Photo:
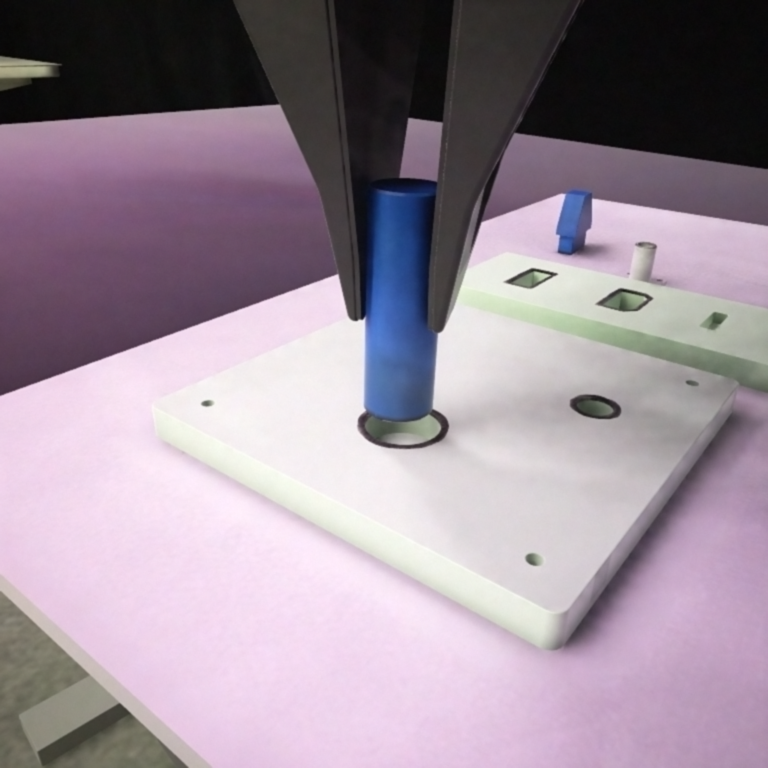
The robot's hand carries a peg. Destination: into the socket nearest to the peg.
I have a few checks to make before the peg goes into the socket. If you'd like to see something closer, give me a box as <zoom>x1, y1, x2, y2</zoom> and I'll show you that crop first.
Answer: <zoom>200, 120, 660, 580</zoom>
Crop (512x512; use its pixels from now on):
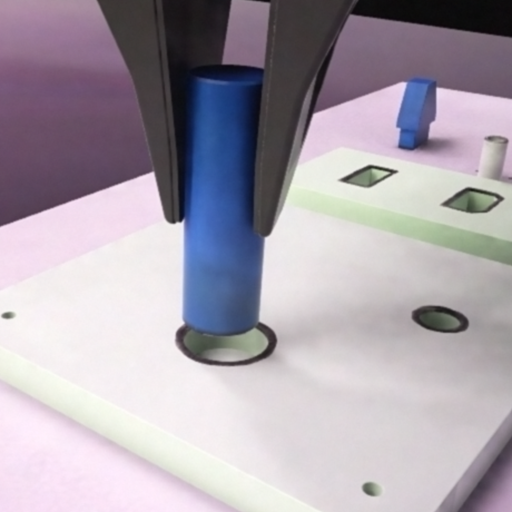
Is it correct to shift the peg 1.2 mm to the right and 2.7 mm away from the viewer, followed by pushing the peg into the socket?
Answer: Yes. It's already straight, so go ahead.
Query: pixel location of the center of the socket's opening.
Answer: (225, 339)
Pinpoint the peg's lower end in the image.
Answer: (220, 318)
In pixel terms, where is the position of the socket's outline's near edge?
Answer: (225, 361)
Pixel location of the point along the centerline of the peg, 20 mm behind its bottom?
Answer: (224, 229)
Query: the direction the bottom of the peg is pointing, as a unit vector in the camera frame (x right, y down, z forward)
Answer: [-0.03, 0.89, 0.45]
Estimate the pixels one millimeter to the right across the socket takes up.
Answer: 4.7
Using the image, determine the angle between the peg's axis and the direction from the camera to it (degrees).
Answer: 61.2
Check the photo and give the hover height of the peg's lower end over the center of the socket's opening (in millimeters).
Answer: 6.3
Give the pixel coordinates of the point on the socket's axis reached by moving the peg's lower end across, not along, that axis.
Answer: (226, 312)
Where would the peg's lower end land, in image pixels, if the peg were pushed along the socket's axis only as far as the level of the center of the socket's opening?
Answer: (219, 345)
